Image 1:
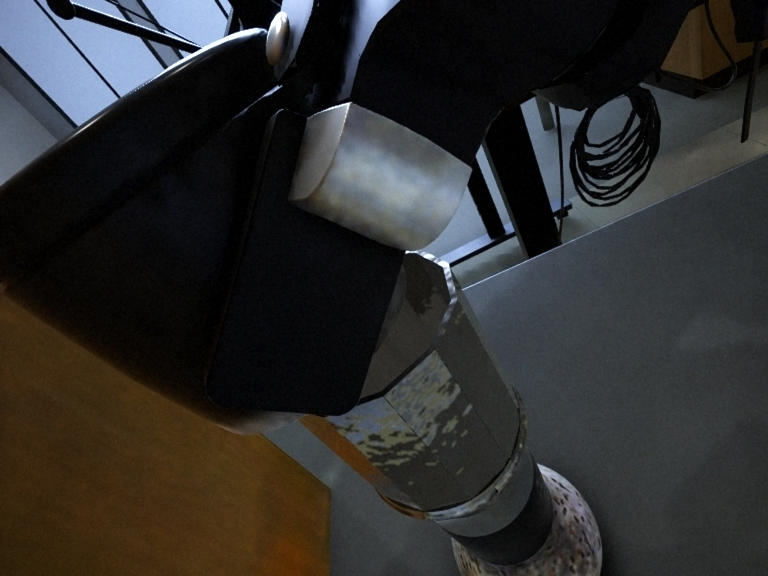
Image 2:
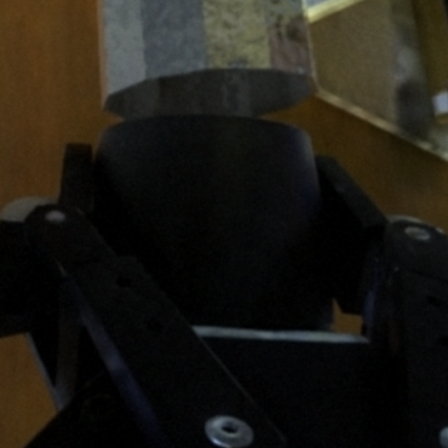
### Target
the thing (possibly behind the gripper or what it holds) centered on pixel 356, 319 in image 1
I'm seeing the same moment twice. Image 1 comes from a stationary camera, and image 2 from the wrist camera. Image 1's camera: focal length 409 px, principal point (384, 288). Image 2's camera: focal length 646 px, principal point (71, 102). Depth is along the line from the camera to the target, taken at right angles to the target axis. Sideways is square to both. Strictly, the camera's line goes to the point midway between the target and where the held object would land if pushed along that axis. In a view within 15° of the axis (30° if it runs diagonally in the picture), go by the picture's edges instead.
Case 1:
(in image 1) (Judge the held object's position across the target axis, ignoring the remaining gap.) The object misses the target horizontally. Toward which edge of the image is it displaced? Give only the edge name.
left
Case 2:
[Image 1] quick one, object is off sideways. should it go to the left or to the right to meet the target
to the right
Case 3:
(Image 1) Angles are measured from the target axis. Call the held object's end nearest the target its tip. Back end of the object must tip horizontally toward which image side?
Right
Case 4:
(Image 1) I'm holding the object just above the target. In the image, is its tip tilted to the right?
Yes
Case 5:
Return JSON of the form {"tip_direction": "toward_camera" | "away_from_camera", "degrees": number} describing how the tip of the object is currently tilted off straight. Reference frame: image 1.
{"tip_direction": "toward_camera", "degrees": 5}
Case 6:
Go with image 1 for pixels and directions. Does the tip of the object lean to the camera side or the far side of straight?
It leans to the camera side, by 5°.
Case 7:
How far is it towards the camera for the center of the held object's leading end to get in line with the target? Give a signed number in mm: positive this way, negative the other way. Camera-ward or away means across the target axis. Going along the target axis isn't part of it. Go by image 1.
-0.6
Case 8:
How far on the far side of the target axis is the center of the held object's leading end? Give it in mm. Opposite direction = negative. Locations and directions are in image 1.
-0.6
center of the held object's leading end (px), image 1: (309, 331)
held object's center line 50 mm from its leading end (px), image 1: (121, 134)
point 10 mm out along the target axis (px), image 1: (334, 290)
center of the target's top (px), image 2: (207, 102)
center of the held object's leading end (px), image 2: (200, 137)
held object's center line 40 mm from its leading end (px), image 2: (201, 304)
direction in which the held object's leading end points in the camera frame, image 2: [0.05, -0.97, 0.25]
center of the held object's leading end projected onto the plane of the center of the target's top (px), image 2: (198, 113)
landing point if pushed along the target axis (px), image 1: (324, 348)
